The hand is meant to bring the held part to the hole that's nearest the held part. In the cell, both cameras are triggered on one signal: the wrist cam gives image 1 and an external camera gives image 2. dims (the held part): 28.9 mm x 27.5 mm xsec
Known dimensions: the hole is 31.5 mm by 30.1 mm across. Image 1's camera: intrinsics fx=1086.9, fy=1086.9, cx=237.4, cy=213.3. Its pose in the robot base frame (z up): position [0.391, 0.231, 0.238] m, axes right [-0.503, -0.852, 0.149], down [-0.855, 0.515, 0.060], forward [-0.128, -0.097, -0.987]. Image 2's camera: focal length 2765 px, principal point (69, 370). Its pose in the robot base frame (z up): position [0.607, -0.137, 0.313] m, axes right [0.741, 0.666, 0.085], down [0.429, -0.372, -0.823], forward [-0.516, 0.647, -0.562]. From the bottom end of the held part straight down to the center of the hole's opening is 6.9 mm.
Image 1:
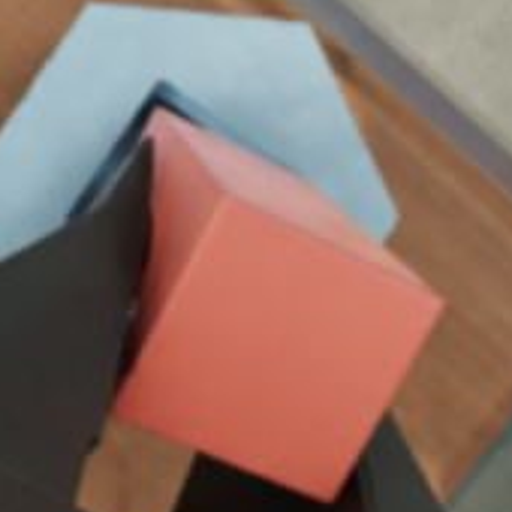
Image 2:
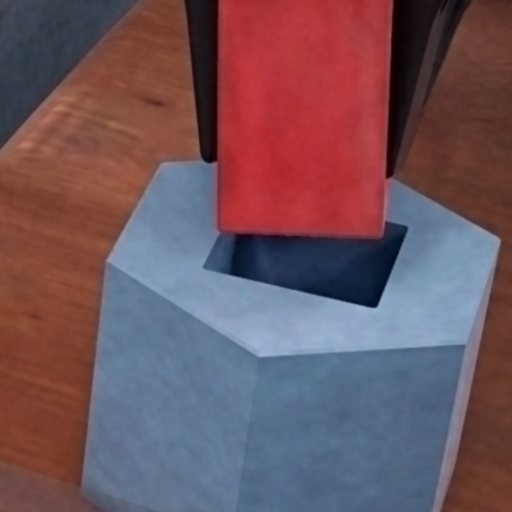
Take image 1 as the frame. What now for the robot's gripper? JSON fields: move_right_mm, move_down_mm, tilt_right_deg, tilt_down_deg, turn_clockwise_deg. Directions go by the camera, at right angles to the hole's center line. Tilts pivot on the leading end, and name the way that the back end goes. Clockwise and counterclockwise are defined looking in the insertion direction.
{"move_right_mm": -0.7, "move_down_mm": -2.0, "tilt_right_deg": -3, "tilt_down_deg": -11, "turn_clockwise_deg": 8}
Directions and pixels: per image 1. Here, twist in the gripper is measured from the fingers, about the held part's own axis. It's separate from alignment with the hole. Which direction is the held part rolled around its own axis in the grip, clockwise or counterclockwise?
counterclockwise
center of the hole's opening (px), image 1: (187, 204)
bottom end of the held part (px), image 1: (196, 219)
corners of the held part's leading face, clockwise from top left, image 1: (155, 104), (311, 182), (233, 326), (77, 257)
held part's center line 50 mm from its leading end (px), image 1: (261, 325)
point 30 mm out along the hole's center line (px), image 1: (209, 215)
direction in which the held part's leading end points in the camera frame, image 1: [-0.19, -0.25, 0.95]
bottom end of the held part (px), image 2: (304, 208)
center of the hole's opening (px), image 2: (307, 247)
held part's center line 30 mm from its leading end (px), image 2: (308, 47)
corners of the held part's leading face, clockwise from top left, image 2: (231, 178), (389, 184), (382, 240), (216, 234)
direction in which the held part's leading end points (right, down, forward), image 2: [0.02, 0.91, 0.42]
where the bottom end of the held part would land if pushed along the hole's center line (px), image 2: (299, 241)
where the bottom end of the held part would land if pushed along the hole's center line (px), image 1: (191, 216)
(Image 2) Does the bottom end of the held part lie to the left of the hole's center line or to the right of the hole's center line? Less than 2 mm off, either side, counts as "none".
none
